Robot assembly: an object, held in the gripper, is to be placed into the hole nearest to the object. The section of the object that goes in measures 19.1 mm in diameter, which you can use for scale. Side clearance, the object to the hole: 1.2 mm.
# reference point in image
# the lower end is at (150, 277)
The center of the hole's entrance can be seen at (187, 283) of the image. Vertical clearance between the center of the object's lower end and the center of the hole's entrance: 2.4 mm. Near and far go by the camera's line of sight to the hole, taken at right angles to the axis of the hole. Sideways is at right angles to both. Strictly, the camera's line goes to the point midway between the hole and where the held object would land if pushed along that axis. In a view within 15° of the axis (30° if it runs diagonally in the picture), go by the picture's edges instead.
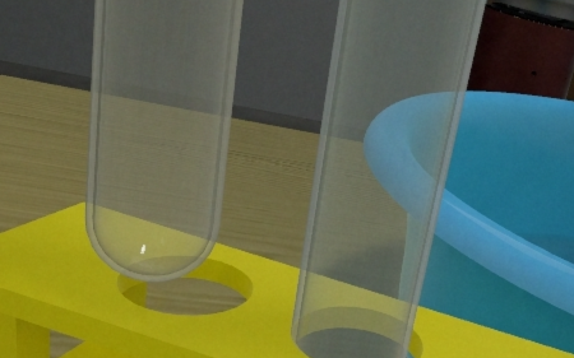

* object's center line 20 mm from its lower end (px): (159, 159)
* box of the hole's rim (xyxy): [116, 255, 253, 315]
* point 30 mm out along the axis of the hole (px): (200, 114)
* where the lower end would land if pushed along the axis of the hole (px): (149, 290)

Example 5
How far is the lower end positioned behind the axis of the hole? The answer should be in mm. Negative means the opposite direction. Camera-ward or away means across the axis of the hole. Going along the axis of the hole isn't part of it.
-3.2

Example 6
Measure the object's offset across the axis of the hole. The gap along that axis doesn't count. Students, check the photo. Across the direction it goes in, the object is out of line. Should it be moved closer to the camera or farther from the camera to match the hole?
Farther

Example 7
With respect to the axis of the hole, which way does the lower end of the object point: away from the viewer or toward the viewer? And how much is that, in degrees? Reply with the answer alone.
toward, 6.2°

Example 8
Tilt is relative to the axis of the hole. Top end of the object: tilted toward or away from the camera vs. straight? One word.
away
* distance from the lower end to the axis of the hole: 6.5 mm
